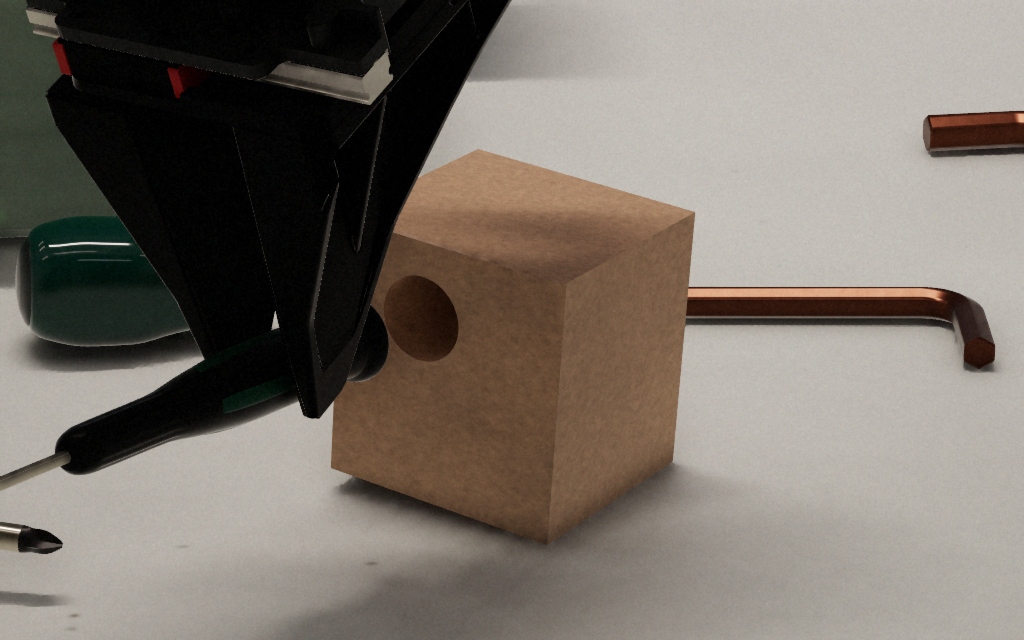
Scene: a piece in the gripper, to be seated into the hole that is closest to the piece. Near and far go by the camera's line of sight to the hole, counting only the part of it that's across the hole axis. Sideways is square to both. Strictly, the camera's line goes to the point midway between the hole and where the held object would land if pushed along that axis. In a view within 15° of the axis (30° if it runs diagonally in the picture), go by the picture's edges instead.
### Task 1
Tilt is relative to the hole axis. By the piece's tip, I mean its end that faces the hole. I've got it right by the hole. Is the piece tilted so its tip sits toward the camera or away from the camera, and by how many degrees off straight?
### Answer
Tip away from the camera, 3°
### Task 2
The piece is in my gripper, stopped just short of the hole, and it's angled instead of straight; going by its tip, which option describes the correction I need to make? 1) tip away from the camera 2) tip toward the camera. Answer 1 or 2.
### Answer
2
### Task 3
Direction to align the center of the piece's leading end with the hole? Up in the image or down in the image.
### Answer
down
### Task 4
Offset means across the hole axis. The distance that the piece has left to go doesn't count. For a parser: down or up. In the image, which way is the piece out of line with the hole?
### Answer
up
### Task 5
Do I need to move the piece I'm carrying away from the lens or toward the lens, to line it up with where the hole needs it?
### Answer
I need to move it away from the lens.
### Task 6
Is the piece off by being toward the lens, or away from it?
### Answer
Toward the lens, 5 mm.
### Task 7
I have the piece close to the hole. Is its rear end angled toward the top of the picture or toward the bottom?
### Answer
Top
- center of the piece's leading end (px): [356, 336]
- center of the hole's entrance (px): [420, 318]
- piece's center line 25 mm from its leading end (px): [288, 364]
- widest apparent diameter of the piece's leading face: 87 px
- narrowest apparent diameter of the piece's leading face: 68 px
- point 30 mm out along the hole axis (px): [342, 360]
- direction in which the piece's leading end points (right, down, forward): [0.53, -0.23, 0.81]
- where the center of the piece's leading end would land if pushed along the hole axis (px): [428, 298]
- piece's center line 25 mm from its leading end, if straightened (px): [287, 372]
